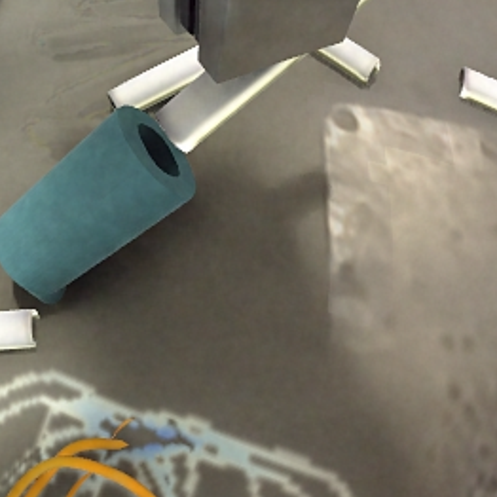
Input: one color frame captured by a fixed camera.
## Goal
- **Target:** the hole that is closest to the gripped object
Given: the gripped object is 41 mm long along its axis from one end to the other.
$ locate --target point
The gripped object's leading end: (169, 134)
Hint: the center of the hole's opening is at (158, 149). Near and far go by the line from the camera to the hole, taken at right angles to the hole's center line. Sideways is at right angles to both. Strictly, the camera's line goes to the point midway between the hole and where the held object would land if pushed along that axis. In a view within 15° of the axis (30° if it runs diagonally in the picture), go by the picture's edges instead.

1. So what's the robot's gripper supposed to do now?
Tilt the gripped object's tail end 8° to the near side, pivoting on its leading end. Shift the gripped object 1.3 mm to the far side. Then slide it straight in.
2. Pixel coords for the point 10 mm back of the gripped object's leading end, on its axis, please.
(218, 93)
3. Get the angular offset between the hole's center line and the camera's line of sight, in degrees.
69°
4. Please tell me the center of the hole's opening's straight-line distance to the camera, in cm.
7.8 cm
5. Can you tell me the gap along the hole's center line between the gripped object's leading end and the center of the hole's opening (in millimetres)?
3.5 mm
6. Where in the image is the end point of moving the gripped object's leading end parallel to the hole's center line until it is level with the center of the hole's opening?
(153, 147)
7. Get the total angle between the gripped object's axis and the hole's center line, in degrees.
8°
